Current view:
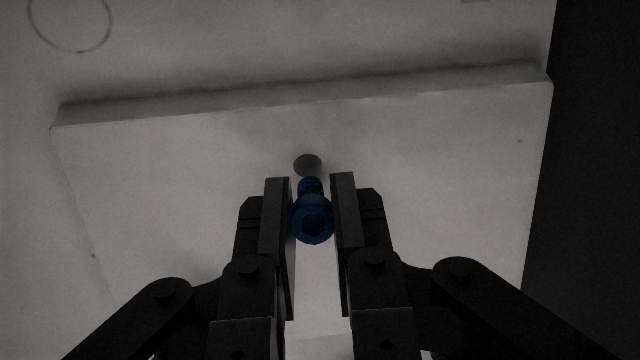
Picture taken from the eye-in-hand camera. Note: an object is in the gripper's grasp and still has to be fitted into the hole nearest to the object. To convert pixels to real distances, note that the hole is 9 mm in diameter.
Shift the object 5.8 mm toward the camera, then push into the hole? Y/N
No. Swing the object's rear end 17° away from the camera, pivoting on its leading end. Then make that move, and guide it straight in.
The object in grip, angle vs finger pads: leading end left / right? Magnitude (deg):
left, 2°
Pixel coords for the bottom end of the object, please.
x=310, y=187
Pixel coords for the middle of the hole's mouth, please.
x=307, y=165
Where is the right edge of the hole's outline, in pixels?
x=322, y=164
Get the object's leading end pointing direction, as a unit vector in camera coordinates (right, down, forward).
[-0.05, -0.36, 0.93]
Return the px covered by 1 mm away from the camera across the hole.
2.6
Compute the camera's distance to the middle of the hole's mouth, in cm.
21.1 cm
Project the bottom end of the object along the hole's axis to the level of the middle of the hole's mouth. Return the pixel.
x=309, y=180
